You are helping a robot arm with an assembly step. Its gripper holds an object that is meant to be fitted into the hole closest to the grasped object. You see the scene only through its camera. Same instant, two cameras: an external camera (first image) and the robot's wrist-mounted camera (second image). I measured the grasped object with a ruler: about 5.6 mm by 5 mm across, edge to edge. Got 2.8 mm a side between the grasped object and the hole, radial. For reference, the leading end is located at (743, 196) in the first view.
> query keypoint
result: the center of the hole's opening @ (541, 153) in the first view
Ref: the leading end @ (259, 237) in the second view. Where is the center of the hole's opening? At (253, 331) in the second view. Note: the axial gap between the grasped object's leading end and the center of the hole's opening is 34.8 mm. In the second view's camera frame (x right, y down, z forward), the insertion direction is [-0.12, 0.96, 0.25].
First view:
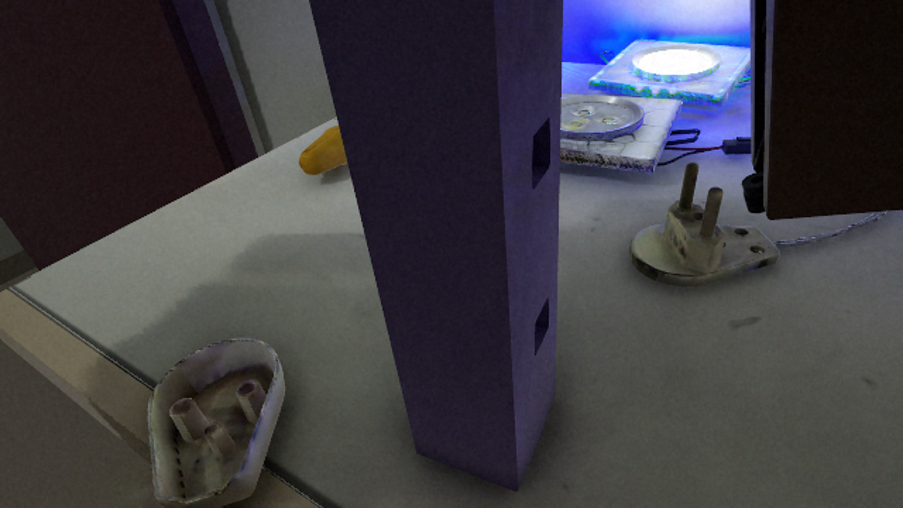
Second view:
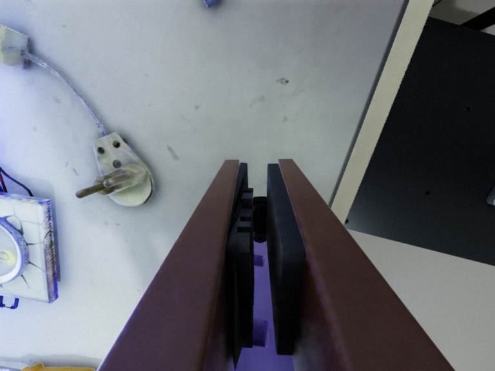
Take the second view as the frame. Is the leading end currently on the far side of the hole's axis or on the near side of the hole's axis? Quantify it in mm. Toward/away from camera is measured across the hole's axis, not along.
5.2 mm to the far side

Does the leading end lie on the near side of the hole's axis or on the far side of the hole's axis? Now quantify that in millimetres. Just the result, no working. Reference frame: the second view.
5.2 mm to the far side

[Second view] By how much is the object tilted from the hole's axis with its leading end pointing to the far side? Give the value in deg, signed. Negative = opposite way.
25

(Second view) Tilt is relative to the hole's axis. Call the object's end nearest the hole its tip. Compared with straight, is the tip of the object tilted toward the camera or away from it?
The tip is tilted 25° away from the camera.

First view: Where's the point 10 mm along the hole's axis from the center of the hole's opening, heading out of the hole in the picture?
(595, 158)

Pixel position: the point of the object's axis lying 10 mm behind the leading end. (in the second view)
(260, 217)

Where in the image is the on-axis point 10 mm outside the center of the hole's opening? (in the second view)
(257, 308)

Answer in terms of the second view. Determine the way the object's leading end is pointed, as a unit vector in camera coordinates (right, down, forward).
[0.02, 0.78, 0.62]

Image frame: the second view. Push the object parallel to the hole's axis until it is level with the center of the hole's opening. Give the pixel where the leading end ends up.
(248, 317)

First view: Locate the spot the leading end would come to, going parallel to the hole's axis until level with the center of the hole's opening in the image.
(545, 173)

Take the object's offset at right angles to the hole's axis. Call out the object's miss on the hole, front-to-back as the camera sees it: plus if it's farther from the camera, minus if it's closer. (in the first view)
+4.5 mm

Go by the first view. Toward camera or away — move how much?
4.5 mm toward the camera.
